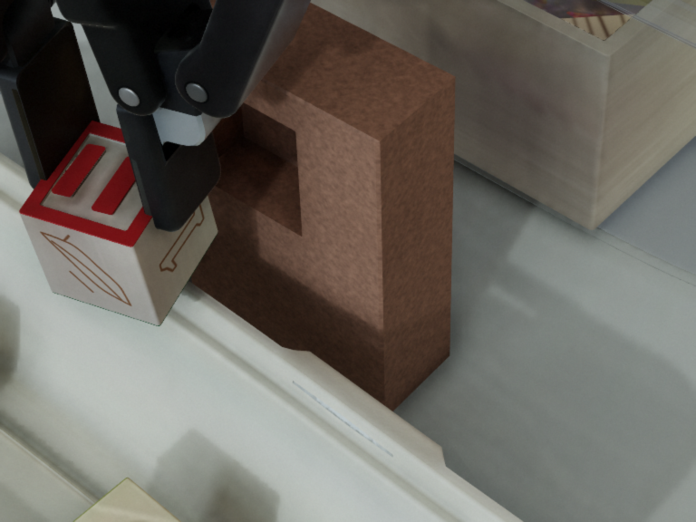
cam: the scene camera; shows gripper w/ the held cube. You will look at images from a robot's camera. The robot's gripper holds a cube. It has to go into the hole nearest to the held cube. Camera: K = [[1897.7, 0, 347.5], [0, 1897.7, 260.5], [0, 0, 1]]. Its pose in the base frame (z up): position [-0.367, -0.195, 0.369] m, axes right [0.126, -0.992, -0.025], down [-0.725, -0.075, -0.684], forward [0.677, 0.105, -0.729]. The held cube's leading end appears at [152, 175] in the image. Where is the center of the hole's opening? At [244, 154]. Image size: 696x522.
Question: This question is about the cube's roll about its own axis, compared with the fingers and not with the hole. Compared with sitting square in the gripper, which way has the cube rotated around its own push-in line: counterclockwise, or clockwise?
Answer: It has rotated clockwise, by 2 degrees.
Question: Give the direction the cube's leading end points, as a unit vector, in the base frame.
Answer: [0.94, -0.31, 0.12]
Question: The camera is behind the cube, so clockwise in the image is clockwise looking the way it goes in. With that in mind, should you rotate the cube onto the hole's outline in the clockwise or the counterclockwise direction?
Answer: Rotate it in the clockwise direction.
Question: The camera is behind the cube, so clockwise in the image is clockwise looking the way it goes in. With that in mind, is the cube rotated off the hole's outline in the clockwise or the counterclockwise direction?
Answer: It's rotated off in the counterclockwise direction.
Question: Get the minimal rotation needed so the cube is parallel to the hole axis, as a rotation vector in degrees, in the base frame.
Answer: [4, 6, -14]
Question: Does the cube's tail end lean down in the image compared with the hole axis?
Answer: yes
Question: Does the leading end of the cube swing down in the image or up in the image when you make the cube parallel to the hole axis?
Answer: down
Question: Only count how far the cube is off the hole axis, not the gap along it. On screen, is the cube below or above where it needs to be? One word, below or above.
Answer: above
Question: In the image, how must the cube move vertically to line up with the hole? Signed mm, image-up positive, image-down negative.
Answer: -9.7 mm
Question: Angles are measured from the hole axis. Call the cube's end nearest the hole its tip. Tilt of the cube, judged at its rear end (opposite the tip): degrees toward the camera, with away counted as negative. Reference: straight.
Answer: 3°
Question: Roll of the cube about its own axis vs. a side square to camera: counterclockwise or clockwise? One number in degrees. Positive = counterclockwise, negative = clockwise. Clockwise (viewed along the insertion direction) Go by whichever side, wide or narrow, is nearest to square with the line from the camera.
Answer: +32
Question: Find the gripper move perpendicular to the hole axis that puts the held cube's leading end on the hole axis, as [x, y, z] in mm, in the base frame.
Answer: [-4.4, -7.0, -5.2]
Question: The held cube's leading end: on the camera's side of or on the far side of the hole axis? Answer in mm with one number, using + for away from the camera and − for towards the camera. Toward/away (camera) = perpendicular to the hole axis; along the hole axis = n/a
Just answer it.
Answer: +0.9
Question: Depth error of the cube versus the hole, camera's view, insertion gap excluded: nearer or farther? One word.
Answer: farther
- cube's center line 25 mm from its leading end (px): [100, 254]
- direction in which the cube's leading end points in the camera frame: [0.42, -0.75, 0.52]
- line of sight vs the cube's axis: 60°
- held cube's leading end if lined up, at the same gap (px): [180, 206]
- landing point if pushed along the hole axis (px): [217, 124]
